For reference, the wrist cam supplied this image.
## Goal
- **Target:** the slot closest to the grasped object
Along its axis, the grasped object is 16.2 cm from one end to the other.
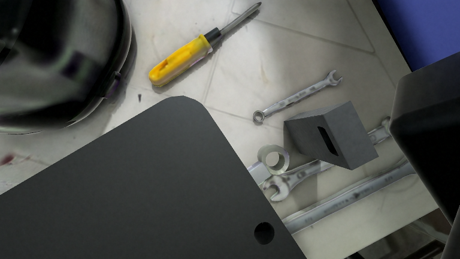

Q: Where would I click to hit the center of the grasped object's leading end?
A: x=285, y=150
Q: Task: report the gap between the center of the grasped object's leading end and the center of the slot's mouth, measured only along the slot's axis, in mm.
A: 31.9
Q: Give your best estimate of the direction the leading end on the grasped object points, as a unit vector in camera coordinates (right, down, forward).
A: [0.83, -0.56, 0.07]
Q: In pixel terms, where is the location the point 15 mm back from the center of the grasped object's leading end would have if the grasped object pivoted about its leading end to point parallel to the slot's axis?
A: x=268, y=159
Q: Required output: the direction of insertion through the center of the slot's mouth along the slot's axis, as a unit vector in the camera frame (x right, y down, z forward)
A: [0.89, -0.45, 0.01]
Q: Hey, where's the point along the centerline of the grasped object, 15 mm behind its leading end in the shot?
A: x=269, y=161
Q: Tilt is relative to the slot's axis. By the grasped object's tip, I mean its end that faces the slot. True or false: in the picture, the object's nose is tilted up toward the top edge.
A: True
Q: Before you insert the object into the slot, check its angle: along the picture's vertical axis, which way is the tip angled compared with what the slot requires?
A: Up
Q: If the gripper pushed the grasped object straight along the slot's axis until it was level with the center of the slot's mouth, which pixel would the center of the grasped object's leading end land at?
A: x=321, y=132
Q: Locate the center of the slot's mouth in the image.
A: x=327, y=140
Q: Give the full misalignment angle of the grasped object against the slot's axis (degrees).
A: 7.8
